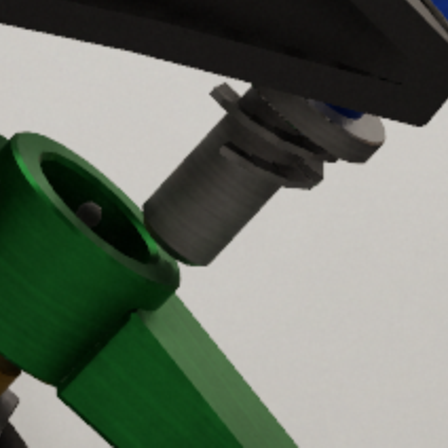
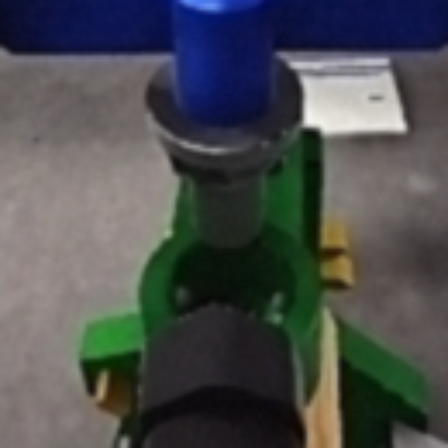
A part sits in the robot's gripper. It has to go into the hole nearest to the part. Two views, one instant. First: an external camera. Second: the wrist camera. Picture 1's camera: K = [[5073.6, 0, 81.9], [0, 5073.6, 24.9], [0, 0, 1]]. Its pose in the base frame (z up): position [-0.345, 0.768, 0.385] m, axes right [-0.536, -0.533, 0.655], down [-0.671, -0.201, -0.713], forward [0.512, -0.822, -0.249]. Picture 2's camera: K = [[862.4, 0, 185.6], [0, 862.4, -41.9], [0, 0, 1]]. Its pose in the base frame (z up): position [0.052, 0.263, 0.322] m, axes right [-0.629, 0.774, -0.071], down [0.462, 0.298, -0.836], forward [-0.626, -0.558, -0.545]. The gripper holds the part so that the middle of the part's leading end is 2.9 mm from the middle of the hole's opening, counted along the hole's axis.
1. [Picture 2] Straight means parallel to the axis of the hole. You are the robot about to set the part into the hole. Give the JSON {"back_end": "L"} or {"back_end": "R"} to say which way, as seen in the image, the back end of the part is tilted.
{"back_end": "R"}

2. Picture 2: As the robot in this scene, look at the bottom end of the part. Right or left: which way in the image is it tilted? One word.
left

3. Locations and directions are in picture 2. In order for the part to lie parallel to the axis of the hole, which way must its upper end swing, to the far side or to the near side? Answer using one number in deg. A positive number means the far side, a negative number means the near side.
0.8

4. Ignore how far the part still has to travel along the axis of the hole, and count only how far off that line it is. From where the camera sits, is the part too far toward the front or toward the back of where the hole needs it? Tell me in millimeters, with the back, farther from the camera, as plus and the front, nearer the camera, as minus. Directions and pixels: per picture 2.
+10.0 mm

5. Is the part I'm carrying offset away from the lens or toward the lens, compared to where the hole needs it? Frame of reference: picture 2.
It's offset away from the lens.
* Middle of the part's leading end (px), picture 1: (169, 241)
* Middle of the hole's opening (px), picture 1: (99, 208)
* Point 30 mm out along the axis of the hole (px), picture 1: (248, 47)
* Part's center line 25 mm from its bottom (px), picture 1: (291, 108)
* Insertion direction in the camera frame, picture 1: [-0.65, 0.71, 0.25]
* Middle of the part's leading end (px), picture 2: (227, 224)
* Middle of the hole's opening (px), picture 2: (229, 285)
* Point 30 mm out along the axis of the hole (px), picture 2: (220, 154)
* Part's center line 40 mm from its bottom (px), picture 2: (223, 42)
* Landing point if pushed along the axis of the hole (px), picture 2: (228, 235)
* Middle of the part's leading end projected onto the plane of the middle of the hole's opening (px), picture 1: (155, 257)
